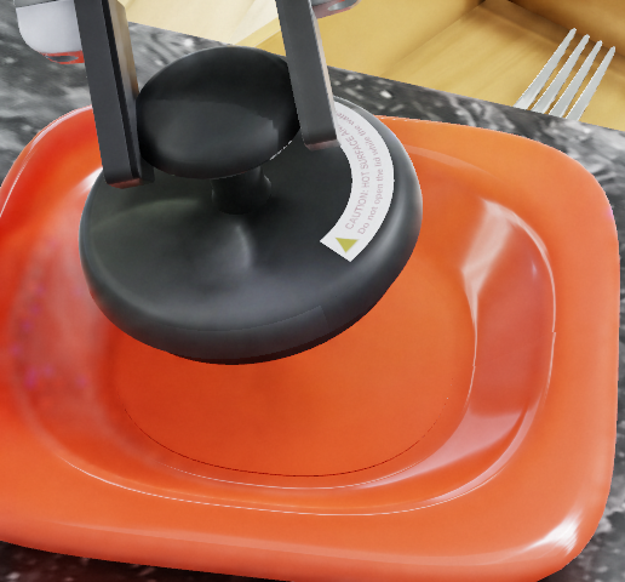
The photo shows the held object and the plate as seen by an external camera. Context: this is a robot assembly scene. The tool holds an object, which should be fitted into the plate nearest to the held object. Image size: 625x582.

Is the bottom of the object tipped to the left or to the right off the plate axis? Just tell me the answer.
right
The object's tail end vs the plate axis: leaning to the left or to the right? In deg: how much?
left, 11°
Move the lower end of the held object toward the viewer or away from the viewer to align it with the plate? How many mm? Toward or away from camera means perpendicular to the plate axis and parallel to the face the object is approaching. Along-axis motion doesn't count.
away, 1.3 mm
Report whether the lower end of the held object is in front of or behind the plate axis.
in front
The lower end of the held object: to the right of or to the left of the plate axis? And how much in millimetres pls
left, 6.7 mm
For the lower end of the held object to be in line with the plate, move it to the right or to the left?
right
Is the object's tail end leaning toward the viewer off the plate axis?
yes
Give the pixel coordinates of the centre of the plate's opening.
[287, 302]
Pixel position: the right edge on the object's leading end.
[407, 228]
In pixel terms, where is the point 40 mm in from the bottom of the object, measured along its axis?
[219, 114]
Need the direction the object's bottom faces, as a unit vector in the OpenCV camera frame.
[0.15, 0.66, 0.74]
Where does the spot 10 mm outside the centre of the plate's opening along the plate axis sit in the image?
[287, 269]
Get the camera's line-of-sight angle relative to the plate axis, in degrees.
47°
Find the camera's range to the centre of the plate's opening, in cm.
43.3 cm
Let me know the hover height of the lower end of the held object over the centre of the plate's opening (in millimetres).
17.6 mm
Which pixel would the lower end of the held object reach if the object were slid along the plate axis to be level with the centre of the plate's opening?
[257, 305]
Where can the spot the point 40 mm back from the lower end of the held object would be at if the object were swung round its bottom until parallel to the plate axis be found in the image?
[257, 101]
